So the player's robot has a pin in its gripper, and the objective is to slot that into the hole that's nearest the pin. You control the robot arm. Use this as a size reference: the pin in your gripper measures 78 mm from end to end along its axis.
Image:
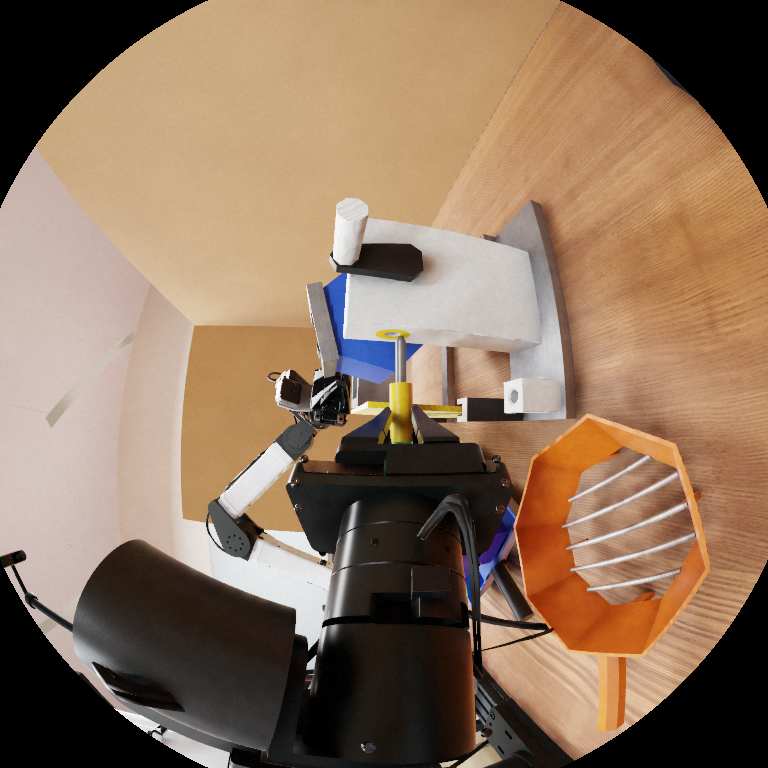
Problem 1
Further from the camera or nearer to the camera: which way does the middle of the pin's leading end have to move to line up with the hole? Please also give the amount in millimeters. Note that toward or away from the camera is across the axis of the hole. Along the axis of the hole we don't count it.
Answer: Can't tell exactly from this view: probably between 3.0 mm nearer and 8.0 mm further. I'd look again from closer, or from another side.
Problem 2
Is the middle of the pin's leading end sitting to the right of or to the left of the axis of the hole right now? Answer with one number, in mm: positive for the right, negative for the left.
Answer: 6.1
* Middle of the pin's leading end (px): (400, 336)
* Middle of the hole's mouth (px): (392, 334)
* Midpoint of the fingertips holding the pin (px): (401, 413)
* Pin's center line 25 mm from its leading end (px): (400, 368)
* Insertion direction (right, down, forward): [0.02, -0.99, 0.14]
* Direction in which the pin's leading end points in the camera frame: [0.01, -0.99, 0.15]
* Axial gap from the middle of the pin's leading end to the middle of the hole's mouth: 0.8 mm
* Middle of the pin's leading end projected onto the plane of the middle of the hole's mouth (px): (400, 335)
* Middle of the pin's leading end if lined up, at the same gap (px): (392, 335)
